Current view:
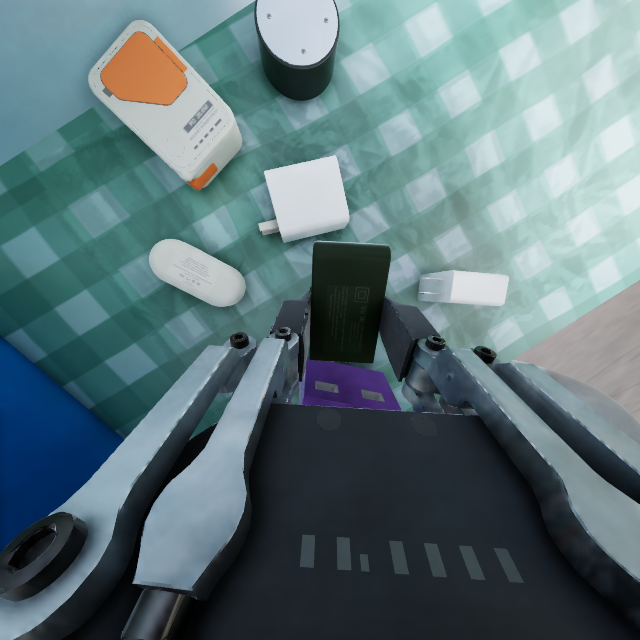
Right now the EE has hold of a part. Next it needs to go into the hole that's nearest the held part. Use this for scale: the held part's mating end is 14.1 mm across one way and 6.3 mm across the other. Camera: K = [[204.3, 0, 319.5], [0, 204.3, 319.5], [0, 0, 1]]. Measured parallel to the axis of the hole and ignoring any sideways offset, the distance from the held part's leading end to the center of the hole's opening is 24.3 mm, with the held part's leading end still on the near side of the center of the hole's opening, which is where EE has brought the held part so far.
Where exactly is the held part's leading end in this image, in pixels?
[336, 360]

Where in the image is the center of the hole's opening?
[326, 386]

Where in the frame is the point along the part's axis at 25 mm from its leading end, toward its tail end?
[339, 328]

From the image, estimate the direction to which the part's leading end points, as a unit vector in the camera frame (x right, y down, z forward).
[-0.05, 0.93, 0.37]

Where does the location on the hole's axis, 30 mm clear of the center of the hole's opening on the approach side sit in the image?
[338, 354]

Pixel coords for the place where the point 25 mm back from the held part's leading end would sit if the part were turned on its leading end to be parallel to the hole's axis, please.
[347, 330]

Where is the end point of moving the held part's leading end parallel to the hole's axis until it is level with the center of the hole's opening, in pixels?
[327, 385]

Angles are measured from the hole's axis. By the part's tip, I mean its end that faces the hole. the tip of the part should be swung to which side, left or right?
left

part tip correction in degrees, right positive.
-12

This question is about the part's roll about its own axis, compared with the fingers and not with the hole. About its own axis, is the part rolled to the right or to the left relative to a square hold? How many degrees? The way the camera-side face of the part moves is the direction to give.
1 degree right

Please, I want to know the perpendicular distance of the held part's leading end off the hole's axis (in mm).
1.2
